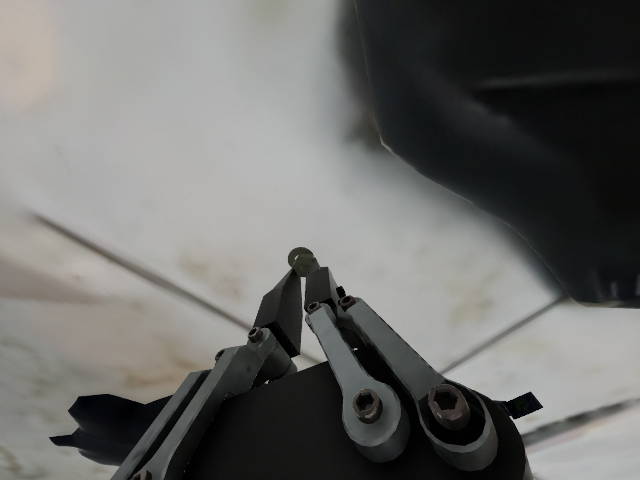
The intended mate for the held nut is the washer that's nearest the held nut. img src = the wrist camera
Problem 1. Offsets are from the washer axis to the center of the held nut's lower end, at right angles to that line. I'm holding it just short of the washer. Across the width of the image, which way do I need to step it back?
To the left.
